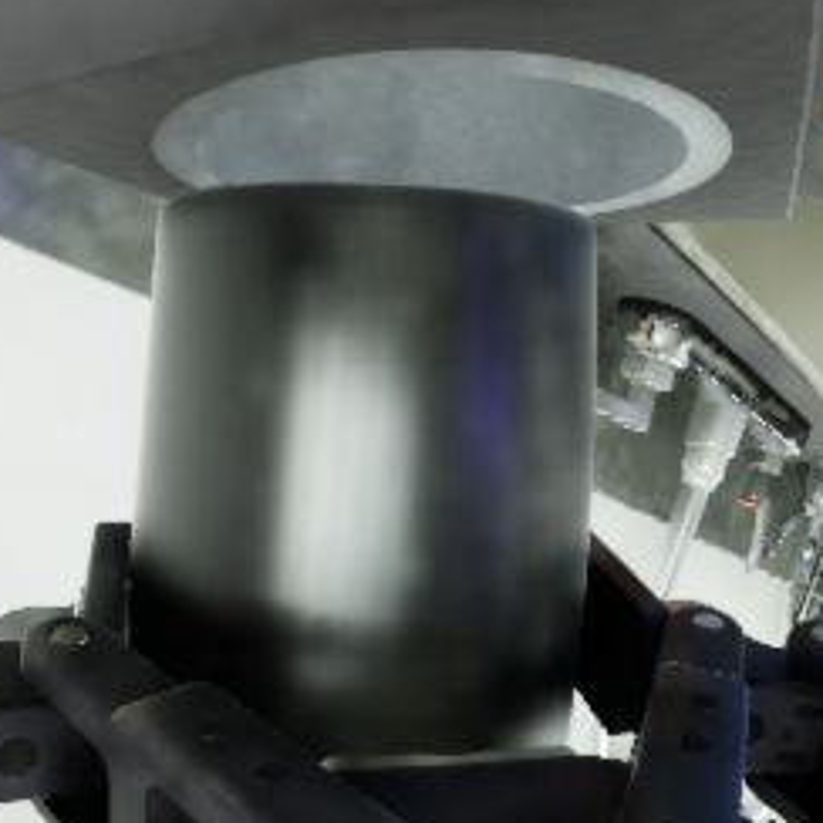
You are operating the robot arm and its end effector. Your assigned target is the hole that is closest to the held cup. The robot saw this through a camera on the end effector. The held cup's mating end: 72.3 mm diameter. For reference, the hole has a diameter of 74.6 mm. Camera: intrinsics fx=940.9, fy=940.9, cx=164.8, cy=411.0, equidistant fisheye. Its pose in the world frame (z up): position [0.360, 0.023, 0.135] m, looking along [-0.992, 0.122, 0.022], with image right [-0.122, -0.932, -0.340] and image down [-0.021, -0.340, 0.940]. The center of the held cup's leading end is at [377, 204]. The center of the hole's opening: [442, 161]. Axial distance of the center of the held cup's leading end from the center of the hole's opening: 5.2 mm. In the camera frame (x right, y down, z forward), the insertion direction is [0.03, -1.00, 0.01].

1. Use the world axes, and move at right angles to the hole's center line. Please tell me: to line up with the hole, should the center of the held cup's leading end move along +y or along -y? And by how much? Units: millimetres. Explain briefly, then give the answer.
Move right ≈ 10.2 mm, along [0.13, -0.94, -0.31]
Move farther from the camera ≈ -7.0 mm, along [-0.99, -0.13, -0.05]
y: 10.2 × -0.94 + -7.0 × -0.13 = -8.7 mm
Final answer: 8.7 mm -y
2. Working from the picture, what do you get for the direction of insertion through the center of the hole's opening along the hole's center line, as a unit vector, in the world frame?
[0.01, 0.31, -0.95]
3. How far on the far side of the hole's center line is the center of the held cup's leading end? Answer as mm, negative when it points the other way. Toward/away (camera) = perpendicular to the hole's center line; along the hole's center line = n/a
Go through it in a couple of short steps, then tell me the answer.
Leading end at [377, 204], hole at [442, 161]
Gap along the axis ≈ 5.2 mm
Pushed straight in, it lands at [377, 172]
Its miss has a component of 12.2 px farther from the camera
Scale that way ≈ 1.74 px/mm
Offset = 12.2 / 1.74 = 7.0 mm
Final answer: 7.0
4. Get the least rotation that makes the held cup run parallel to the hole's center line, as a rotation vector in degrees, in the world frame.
[1, 8, 3]
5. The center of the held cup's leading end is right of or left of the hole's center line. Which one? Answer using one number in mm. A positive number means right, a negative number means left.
-10.2
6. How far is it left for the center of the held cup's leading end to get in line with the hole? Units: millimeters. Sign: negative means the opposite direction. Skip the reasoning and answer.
-10.2
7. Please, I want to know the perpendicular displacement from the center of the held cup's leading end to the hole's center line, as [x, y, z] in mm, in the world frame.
[8.3, -8.7, -2.8]
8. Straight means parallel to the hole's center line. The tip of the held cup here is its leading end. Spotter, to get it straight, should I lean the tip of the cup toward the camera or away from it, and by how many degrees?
Away from the camera, 8°
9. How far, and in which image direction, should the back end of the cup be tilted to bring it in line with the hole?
2° to the right
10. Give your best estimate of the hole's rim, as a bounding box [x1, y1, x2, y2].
[195, 70, 688, 215]
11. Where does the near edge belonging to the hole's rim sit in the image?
[451, 70]
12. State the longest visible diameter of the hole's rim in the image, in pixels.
493
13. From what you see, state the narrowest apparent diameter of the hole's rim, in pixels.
145
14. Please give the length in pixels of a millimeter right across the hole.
6.5
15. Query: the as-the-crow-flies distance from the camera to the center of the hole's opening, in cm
14.6 cm
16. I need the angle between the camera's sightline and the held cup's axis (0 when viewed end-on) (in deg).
85
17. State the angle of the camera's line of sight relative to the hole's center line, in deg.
74
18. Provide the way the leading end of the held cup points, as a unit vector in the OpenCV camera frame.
[0.03, -0.99, -0.14]
